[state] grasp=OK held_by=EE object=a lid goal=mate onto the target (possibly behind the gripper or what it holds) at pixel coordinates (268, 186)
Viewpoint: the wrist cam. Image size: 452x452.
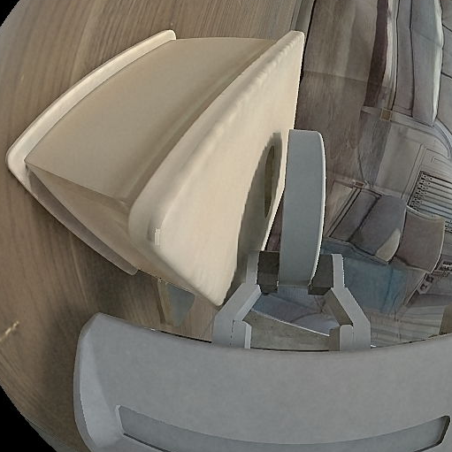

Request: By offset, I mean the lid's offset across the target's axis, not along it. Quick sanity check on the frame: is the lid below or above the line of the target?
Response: Below

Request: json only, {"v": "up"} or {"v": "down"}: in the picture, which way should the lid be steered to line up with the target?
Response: {"v": "up"}

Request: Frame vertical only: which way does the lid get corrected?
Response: Toward the top

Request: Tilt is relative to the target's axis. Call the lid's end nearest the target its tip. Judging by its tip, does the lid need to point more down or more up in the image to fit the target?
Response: up

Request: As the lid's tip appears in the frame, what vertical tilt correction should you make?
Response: Tip tilted up

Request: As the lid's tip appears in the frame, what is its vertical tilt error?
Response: Tip tilted down

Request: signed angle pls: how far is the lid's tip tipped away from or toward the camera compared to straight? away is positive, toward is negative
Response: -4.0°
